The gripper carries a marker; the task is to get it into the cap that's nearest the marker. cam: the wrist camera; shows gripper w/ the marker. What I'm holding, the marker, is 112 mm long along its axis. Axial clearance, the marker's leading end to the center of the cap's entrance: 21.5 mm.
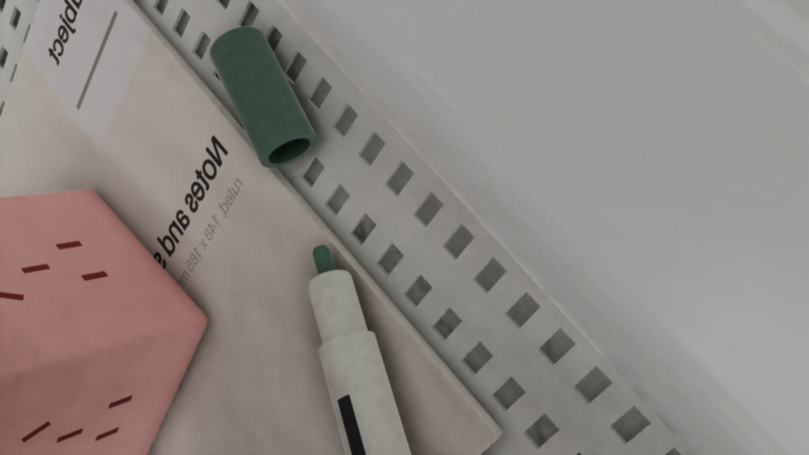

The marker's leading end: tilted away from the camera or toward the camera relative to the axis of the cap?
Away

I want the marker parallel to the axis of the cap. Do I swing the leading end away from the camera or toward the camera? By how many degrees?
Toward, 11°

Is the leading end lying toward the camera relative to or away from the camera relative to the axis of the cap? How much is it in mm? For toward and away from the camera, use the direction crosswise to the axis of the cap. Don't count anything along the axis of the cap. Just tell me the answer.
Away, 5.1 mm

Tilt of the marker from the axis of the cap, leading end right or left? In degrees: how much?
Right, 9°

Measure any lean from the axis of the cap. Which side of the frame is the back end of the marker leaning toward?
Left

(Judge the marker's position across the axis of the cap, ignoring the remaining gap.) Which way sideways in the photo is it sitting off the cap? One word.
left

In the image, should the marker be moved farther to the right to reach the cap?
Yes
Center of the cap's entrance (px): (289, 151)
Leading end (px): (319, 246)
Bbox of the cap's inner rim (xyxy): [268, 138, 310, 163]
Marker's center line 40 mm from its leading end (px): (369, 421)
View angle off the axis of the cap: 67°
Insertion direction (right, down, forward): [-0.45, -0.86, 0.22]
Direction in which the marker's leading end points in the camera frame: [-0.30, -0.86, 0.42]
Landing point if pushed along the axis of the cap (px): (279, 165)
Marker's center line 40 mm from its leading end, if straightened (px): (400, 411)
